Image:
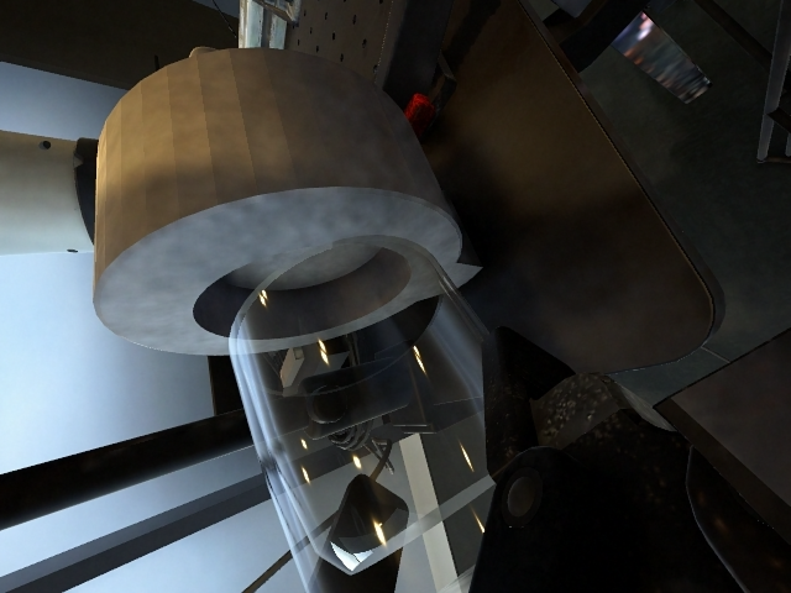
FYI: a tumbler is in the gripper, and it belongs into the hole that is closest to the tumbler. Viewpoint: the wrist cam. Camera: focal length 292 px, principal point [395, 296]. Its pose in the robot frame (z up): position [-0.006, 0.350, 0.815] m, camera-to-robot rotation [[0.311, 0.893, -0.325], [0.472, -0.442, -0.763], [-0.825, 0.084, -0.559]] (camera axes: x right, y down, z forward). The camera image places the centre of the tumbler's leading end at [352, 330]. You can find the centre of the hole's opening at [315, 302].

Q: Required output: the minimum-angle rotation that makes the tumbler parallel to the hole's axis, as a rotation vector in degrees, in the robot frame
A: [0, 2, -24]
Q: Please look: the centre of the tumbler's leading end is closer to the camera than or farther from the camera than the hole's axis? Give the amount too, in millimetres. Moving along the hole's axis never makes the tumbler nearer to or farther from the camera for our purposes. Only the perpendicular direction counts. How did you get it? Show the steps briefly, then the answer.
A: Leading end at [352, 330], hole at [315, 302]
Gap along the axis ≈ 16.4 mm
Pushed straight in, it lands at [340, 289]
Its miss has a component of 6.5 px closer to the camera
Scale that way ≈ 1.02 px/mm
Offset = 6.5 / 1.02 = 6.4 mm
So: Closer, 6.4 mm
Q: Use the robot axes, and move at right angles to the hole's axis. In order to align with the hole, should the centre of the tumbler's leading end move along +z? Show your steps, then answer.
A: Move right ≈ -10.3 mm, along [0.00, 0.39, -0.92]
Move farther from the camera ≈ 6.4 mm, along [0.00, -0.92, -0.39]
z: -10.3 × -0.92 + 6.4 × -0.39 = 7.0 mm
So: Yes
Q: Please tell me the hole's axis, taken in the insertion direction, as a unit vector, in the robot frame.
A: [-1.00, 0.00, 0.00]
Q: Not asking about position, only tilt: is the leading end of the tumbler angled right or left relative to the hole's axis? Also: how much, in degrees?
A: Left, 7°
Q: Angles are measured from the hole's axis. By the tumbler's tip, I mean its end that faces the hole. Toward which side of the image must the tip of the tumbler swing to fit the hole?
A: Right
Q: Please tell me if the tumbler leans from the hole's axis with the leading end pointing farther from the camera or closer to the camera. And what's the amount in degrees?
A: Farther, 23°
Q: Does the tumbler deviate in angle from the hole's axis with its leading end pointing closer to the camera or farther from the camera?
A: Farther
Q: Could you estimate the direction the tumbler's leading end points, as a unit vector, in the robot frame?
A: [-0.92, -0.40, -0.03]
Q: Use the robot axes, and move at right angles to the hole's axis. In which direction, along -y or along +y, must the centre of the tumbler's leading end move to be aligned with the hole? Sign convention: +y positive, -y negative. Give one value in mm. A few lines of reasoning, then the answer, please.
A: Move right ≈ -10.3 mm, along [0.00, 0.39, -0.92]
Move farther from the camera ≈ 6.4 mm, along [0.00, -0.92, -0.39]
y: -10.3 × 0.39 + 6.4 × -0.92 = -9.9 mm
So: -9.9
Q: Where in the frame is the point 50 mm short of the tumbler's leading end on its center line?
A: [423, 473]
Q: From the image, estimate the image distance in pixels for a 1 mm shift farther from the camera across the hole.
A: 1.0
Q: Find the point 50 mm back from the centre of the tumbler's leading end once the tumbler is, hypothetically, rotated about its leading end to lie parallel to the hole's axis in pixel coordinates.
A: [396, 484]
